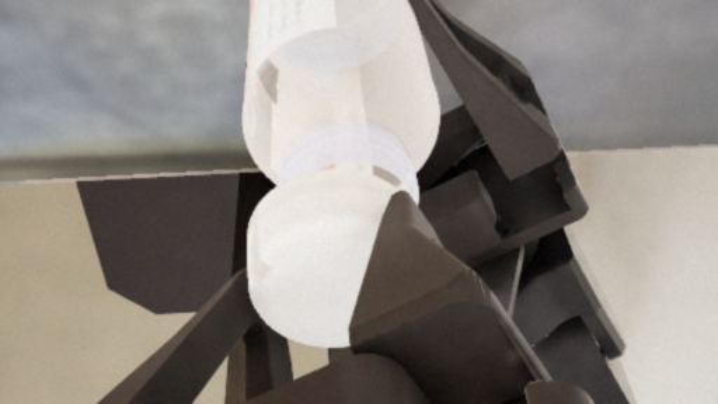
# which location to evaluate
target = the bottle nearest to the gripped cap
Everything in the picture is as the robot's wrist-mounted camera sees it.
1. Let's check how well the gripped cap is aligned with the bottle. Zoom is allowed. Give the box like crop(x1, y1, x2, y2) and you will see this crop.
crop(210, 50, 540, 380)
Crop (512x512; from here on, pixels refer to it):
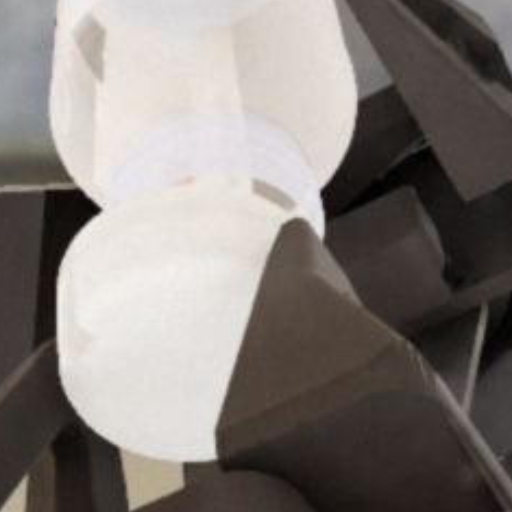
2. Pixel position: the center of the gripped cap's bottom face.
x=191, y=285
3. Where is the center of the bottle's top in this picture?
x=216, y=254
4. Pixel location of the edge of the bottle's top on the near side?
x=210, y=167
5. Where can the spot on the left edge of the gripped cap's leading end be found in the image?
x=59, y=295
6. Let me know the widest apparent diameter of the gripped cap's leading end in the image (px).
265 px
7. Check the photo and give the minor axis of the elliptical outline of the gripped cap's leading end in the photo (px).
199 px
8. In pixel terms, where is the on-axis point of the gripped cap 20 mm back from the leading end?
x=196, y=375
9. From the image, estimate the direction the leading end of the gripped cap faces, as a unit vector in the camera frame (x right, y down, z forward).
[-0.06, -0.62, 0.78]
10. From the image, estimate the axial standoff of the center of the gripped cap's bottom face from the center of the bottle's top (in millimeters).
7.3 mm
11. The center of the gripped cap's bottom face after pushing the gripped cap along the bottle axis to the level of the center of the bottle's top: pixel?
x=189, y=256
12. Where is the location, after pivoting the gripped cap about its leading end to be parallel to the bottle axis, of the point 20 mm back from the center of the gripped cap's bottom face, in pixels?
x=197, y=376
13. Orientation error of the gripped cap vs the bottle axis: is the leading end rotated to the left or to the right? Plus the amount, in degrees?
0°
